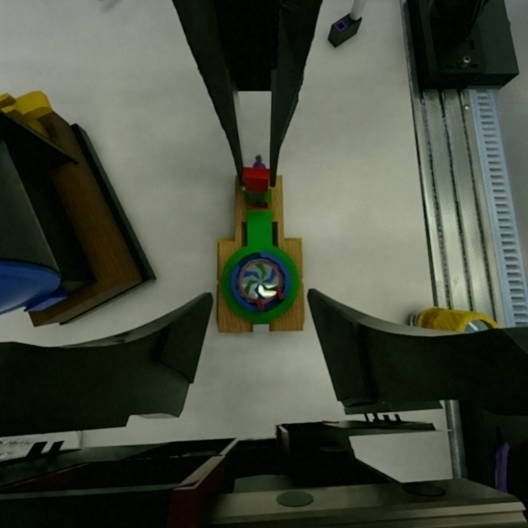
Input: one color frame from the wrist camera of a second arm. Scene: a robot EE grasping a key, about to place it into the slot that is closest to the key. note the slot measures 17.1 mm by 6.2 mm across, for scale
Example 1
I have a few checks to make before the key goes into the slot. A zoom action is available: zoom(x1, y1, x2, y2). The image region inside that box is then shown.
zoom(190, 140, 290, 240)
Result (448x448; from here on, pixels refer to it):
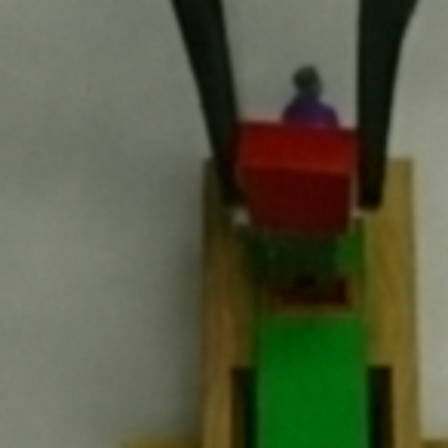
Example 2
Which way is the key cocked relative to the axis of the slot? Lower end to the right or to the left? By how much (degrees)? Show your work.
Lower end at [306, 288]
50 mm back along its center line: [297, 152]
If it were straight, that would be at [302, 163]
The difference has a component of 4.9 px to the left
At about 5.41 px/mm, that's 4.9 / 5.41 = 0.9 mm
Its top leans asin(0.9 / 50) = 1° that way, so its lower end points to the right
Answer: right, 1°
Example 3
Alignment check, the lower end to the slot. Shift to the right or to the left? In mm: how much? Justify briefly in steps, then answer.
Lower end at [306, 288], slot at [310, 292]
Gap along the axis ≈ 2.2 mm
Pushed straight in, it lands at [306, 292]
Its miss has a component of 3.5 px to the left
Scale that way ≈ 3.94 px/mm
Offset = 3.5 / 3.94 = 0.9 mm
Answer: right, 0.9 mm
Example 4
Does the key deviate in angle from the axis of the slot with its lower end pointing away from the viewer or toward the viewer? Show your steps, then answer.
Lower end at [306, 288]
50 mm back along its center line: [297, 152]
If it were straight, that would be at [302, 163]
The difference has a component of 10.9 px away from the viewer
At about 5.12 px/mm, that's 10.9 / 5.12 = 2.1 mm
Its top leans asin(2.1 / 50) = 2° that way, so its lower end points toward the viewer
Answer: toward
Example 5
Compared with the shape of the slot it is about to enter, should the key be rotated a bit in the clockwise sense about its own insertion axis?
No
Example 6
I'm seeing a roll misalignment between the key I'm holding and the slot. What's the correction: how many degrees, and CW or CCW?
6° CCW
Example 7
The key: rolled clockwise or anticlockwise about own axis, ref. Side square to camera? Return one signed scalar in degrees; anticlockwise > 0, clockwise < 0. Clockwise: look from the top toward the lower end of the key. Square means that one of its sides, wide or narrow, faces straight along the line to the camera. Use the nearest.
-9
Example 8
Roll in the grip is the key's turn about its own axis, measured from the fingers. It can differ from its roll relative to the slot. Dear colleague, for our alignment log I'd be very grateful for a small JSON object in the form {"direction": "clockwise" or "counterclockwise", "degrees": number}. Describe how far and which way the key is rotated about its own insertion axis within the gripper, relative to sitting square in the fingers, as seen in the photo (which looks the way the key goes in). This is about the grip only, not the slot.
{"direction": "clockwise", "degrees": 5}
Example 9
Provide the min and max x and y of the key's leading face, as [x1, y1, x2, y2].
[277, 279, 335, 297]
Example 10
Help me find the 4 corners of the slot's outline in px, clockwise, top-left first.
[275, 280], [344, 279], [345, 304], [276, 305]
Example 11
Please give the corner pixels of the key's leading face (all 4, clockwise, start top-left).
[278, 279], [335, 284], [334, 297], [277, 292]
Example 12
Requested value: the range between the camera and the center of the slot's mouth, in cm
20.1 cm
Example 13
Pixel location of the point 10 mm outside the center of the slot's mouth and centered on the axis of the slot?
[309, 273]
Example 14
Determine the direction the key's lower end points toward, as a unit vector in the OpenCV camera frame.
[0.00, 0.15, 0.99]
